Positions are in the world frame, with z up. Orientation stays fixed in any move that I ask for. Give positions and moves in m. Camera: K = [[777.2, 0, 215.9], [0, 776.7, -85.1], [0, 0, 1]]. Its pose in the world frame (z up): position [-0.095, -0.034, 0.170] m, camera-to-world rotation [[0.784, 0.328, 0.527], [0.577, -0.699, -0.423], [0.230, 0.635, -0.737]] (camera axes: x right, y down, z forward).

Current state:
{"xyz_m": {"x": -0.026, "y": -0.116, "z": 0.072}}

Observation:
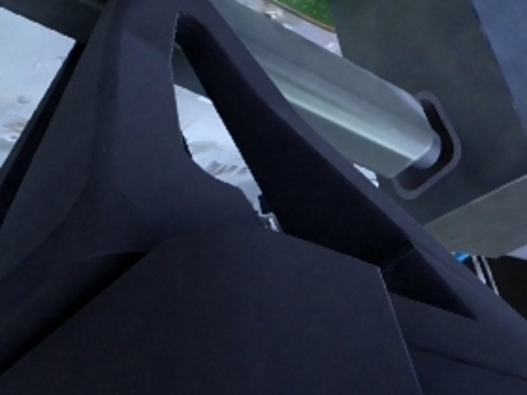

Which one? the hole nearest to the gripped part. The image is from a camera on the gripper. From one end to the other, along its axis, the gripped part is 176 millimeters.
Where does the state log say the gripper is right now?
{"x": -0.026, "y": -0.116, "z": 0.072}
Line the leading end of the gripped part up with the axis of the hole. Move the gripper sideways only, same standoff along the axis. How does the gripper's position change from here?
{"x": 0.000, "y": -0.003, "z": -0.004}
